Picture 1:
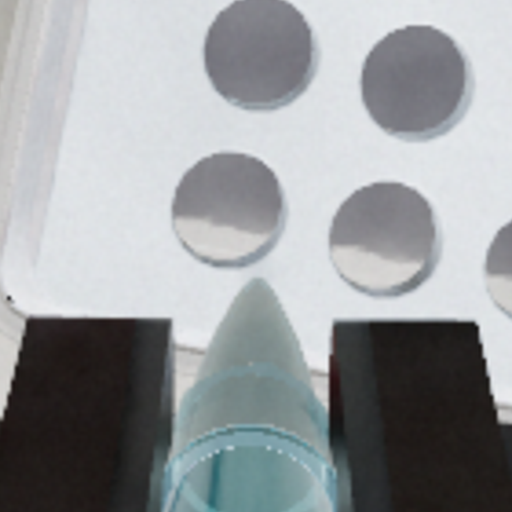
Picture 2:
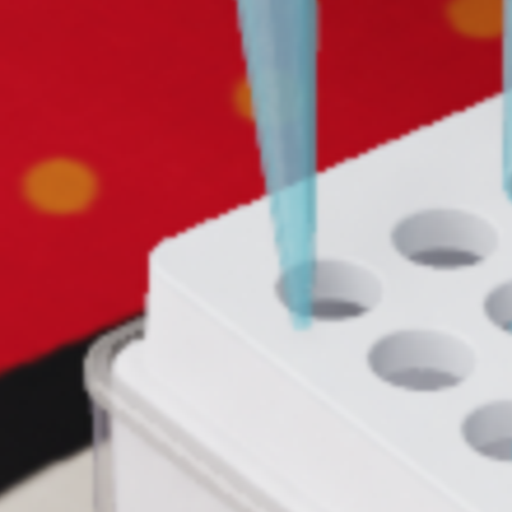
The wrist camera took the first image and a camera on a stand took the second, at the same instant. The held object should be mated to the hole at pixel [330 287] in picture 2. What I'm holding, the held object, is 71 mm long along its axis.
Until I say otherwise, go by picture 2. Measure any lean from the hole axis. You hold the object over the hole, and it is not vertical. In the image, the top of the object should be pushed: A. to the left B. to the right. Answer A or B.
B
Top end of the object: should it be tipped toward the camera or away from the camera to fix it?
toward
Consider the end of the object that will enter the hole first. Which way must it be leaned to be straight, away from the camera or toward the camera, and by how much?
Away from the camera, 4°
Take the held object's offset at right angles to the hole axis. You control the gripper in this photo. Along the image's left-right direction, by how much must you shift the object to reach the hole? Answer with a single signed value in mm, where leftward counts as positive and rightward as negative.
-2 mm
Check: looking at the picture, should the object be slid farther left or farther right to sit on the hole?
Farther right
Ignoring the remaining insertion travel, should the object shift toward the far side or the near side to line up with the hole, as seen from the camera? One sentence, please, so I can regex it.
It should shift toward the far side.
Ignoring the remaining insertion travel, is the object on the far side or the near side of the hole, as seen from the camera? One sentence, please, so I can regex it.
It is on the near side.
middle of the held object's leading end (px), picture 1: (257, 287)
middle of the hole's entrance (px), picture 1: (230, 209)
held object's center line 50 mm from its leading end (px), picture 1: (252, 438)
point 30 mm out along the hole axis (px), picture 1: (275, 274)
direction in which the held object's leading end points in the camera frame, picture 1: [-0.02, 0.00, 1.00]
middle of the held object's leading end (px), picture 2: (302, 325)
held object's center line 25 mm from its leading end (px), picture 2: (279, 21)
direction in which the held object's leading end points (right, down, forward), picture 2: [0.04, 0.84, 0.54]
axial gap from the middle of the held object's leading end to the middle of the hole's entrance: 0 mm
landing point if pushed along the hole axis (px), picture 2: (302, 329)
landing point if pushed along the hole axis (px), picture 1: (256, 287)
